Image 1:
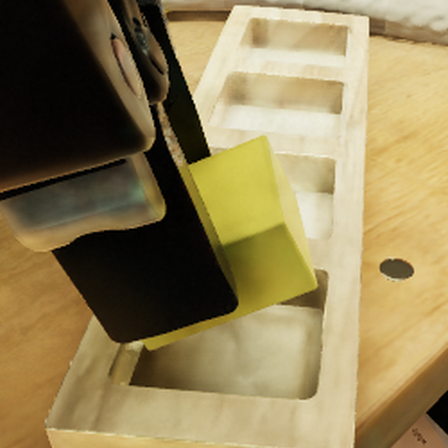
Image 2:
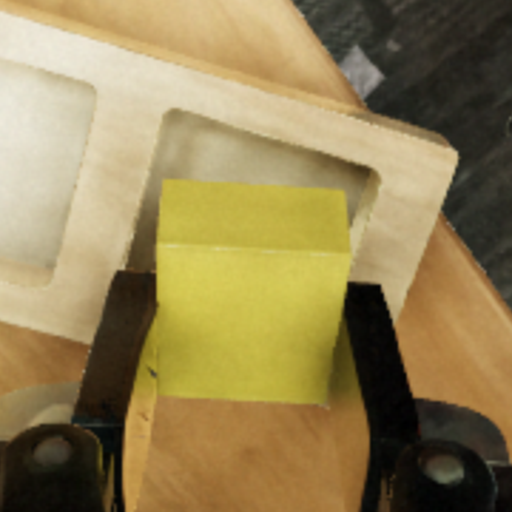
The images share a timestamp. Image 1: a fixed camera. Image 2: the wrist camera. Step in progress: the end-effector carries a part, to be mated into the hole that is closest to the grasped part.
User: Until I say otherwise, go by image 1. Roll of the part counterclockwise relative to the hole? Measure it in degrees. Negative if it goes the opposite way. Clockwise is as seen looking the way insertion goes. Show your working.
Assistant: Across its leading end, its midline runs from (149, 300) to (307, 240)
Matched to the hole, that would run from (152, 287) to (308, 253)
So it's rolled about 13° counterclockwise
Final answer: 13
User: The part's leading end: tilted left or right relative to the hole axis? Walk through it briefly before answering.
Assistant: Leading end at (227, 271)
10 mm back along its center line: (204, 231)
If it were straight, that would be at (225, 226)
The difference has a component of 22.0 px left
At about 5.7 px/mm, that's 22.0 / 5.7 = 3.9 mm
Its tail end leans asin(3.9 / 10) = 23° that way, so its leading end points right
Final answer: Right
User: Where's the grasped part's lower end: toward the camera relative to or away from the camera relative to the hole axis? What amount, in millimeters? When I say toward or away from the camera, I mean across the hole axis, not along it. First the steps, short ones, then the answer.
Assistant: Image 1: leading end at (227, 271), hole at (228, 321)
Image 2: leading end at (247, 262), hole at (244, 241)
Let g be the gap along the axis, d the offset away from image 1's camera, and s the offset to the right in image 1
s ≈ 0.3 mm
In image 1 it looks 9.4 mm out along the axis: 0.74 g + 0.67 d = 9.4
In image 2 it looks 0.5 mm across the axis (right is positive): -0.99 d + 0.12 s = 0.5
Solving: g = 13.1 mm, d = -0.5 mm
Final answer: Toward, 0.5 mm
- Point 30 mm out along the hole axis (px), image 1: (223, 192)
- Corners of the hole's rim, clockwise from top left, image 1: (156, 254), (329, 270), (316, 403), (104, 383)
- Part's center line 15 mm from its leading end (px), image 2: (247, 325)
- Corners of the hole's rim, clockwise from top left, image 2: (165, 104), (384, 170), (315, 366), (109, 309)
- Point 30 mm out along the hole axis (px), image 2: (245, 297)
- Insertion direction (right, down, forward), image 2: [-0.02, -0.32, 0.95]
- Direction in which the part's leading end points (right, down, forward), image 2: [-0.01, -0.66, 0.75]
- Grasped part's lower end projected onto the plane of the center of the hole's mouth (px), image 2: (247, 240)
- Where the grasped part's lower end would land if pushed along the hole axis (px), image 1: (230, 322)
